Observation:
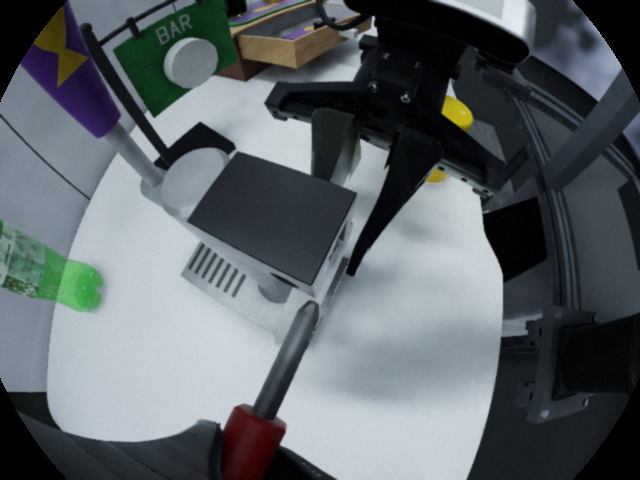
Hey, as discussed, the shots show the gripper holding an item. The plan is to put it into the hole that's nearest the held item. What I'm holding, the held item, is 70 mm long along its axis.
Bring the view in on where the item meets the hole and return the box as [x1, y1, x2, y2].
[250, 260, 400, 410]
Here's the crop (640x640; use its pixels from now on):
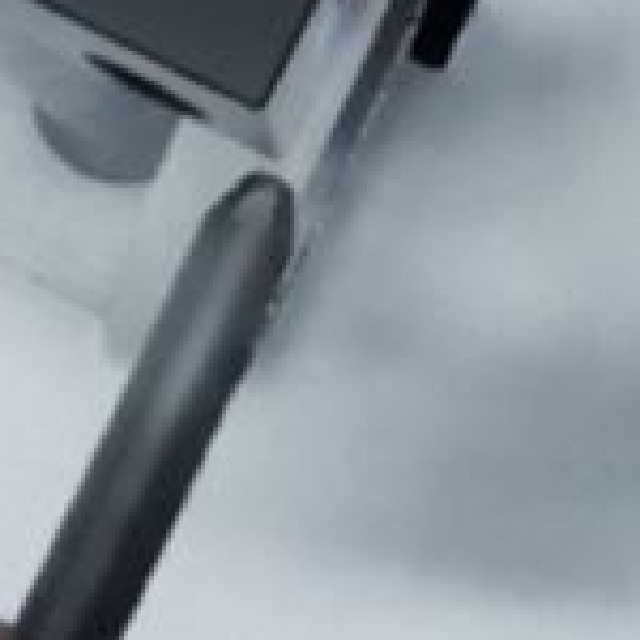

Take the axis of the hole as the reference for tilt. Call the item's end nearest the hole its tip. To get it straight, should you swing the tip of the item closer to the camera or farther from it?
closer

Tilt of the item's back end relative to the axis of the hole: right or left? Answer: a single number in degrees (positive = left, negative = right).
-2

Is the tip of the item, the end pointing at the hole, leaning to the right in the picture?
No

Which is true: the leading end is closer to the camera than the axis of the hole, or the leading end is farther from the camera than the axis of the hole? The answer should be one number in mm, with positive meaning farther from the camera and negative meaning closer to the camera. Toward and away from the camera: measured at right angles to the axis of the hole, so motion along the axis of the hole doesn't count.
2.9

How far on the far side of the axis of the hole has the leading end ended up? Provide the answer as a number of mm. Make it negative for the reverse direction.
2.9

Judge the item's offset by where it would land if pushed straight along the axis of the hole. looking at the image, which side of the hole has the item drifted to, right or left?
right

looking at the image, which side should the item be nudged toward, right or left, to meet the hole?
left

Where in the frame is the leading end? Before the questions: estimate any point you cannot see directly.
[273, 181]

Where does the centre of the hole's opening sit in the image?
[149, 83]

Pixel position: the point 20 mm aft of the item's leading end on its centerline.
[146, 464]

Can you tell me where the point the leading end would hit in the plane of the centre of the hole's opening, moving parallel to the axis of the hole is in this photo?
[284, 157]
